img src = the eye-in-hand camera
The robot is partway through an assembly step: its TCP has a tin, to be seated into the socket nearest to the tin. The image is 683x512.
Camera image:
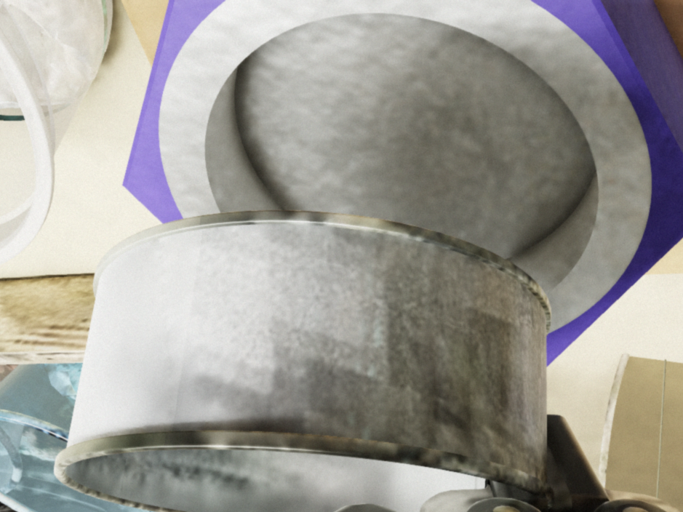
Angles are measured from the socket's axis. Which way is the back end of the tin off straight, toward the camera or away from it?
Away from the camera, by 19°.
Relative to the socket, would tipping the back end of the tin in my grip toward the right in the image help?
No
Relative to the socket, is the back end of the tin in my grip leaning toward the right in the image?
Yes
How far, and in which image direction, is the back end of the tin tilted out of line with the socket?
11° to the right
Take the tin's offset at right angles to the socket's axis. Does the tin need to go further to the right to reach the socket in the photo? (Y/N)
Y
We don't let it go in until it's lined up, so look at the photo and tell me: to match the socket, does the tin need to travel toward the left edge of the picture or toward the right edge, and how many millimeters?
Toward the right edge, 6.8 mm
